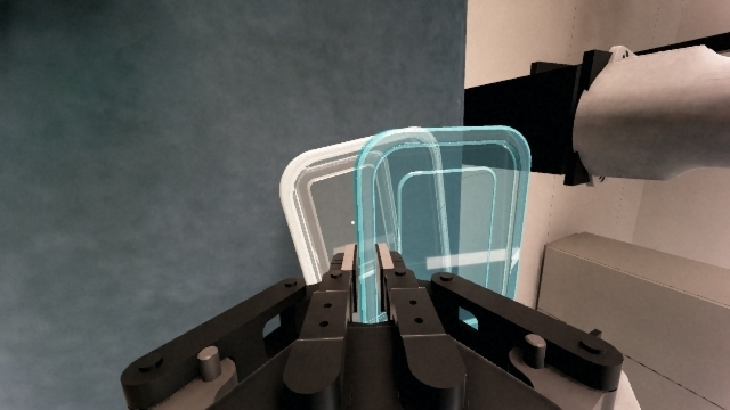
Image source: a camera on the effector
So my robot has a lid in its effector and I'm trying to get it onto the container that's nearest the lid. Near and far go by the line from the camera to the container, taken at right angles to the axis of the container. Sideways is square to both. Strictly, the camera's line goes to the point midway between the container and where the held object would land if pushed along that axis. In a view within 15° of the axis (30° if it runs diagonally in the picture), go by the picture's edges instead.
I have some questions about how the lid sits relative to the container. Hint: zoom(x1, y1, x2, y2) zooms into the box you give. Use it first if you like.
zoom(150, 40, 520, 410)
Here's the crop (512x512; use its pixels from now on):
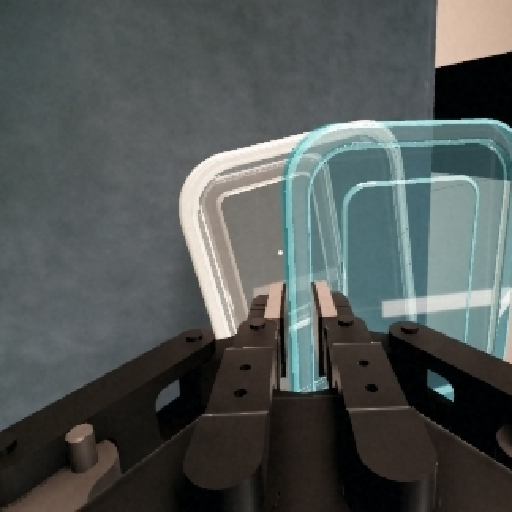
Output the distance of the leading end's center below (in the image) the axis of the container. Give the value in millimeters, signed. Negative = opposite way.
-20.1
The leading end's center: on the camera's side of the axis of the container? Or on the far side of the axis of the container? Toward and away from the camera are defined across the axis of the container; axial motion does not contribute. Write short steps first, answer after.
Leading end at (403, 277), container at (323, 280)
Gap along the axis ≈ 22.9 mm
Pushed straight on, it lands at (374, 263)
Its miss has a component of 36.2 px away from the camera
Scale that way ≈ 1.49 px/mm
Offset = 36.2 / 1.49 = 24.3 mm
Answer: far side
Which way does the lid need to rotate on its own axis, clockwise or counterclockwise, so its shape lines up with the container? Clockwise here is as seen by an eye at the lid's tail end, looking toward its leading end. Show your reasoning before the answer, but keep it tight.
Across its leading end, its midline runs from (398, 405) to (409, 121)
Matched to the container, that would run from (419, 398) to (384, 124)
So it's rolled about 10° clockwise
Answer: counterclockwise
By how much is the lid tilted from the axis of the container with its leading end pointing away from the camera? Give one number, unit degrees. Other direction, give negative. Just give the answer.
9
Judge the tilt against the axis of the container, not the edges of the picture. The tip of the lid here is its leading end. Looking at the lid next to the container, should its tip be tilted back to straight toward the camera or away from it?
Its tip should be tilted back toward the camera.
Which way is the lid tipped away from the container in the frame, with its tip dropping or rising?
rising
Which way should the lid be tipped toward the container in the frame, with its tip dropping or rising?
dropping
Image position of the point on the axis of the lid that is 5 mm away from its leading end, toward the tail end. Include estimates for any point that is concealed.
(409, 281)
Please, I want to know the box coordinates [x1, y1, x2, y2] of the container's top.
[182, 123, 417, 428]
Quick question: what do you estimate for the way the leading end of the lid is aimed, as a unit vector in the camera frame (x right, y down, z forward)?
[-0.27, -0.23, 0.93]
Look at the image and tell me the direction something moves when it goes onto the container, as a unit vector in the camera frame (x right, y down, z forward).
[-0.45, -0.22, 0.87]
